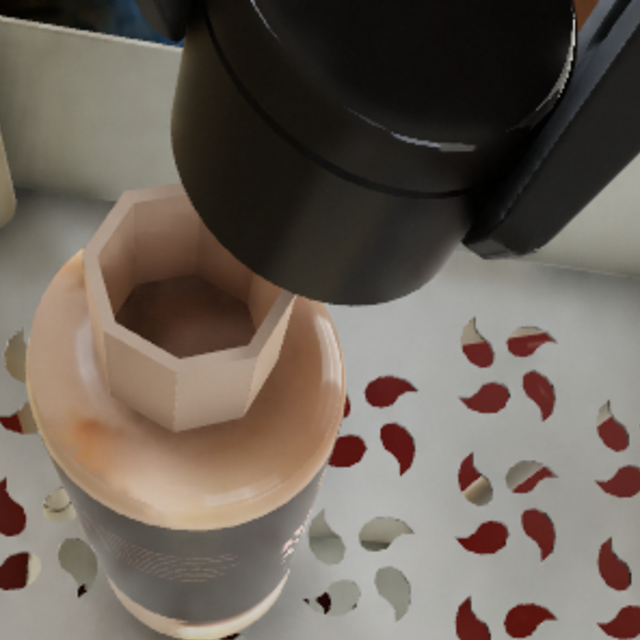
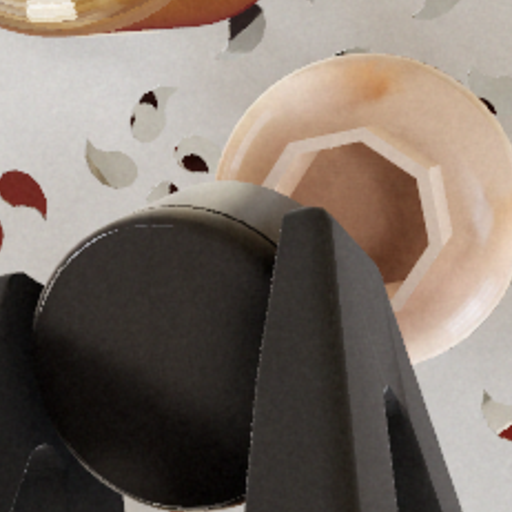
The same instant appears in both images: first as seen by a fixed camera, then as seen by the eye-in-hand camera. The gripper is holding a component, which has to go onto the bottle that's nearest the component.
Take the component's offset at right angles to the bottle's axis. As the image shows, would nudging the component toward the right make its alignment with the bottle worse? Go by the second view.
No
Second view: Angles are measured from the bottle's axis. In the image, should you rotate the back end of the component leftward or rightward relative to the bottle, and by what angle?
Rightward, 7.2°
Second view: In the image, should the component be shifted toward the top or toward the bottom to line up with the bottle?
Toward the top
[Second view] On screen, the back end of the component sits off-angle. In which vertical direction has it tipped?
Down
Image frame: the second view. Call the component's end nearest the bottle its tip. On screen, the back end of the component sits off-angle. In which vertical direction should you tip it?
Up
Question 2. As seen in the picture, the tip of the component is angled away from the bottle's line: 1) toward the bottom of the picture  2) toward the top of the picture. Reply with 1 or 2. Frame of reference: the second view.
2
